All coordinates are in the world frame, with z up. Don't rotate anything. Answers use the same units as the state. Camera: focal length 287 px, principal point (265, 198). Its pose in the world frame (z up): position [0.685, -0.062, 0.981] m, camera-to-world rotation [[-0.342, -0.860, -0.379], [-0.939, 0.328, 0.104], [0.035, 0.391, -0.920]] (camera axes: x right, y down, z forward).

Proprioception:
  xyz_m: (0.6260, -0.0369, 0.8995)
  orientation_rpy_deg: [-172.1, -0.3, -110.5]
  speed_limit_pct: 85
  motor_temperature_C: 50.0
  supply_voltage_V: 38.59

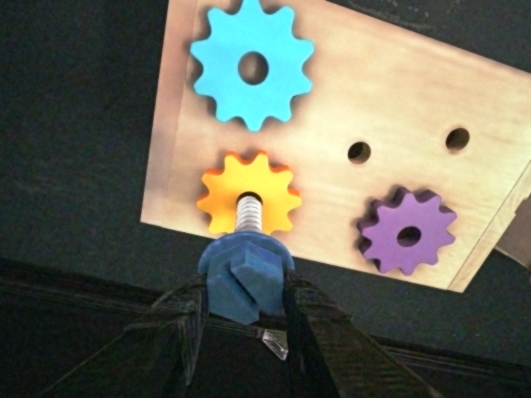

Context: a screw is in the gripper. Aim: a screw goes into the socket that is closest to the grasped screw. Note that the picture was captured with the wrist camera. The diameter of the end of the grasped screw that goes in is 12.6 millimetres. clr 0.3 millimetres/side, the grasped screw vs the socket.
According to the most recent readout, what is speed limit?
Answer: 85%
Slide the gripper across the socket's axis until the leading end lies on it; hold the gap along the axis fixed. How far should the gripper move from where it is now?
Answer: (-0.0003, -0.0004, 0.0000)
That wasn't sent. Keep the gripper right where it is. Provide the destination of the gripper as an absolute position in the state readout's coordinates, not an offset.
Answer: (0.6260, -0.0369, 0.8995)
